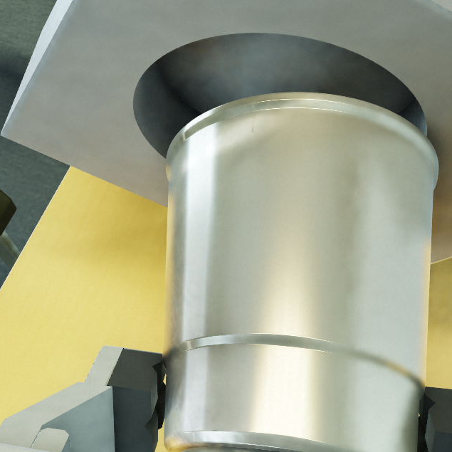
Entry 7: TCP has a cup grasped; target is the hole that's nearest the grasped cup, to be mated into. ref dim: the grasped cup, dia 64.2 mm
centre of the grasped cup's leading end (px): (294, 172)
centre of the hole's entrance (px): (269, 130)
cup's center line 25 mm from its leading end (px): (290, 262)
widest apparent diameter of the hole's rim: 295 px
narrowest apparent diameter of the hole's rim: 165 px
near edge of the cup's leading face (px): (311, 90)
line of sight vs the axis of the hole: 55.6°
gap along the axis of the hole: 3.9 mm
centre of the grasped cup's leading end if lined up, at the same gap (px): (267, 143)
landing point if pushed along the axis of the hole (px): (296, 159)
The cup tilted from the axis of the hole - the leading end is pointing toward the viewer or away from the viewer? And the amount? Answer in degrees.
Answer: 2.2° away
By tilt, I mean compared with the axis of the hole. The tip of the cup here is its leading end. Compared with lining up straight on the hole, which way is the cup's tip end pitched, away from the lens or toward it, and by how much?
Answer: Away from the lens, 2.2°
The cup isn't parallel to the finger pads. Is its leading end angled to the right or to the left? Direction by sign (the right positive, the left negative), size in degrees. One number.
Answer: -0.6
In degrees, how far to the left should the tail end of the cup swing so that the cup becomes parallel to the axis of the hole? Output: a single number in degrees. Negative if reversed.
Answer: 5.6
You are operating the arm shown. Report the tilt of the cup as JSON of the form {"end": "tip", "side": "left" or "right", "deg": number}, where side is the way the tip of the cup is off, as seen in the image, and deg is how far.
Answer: {"end": "tip", "side": "left", "deg": 5.6}
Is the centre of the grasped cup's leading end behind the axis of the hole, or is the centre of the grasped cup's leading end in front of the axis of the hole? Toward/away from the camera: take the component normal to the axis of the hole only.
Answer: behind
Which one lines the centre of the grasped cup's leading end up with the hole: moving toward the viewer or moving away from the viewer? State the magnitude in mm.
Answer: 11.1 mm toward
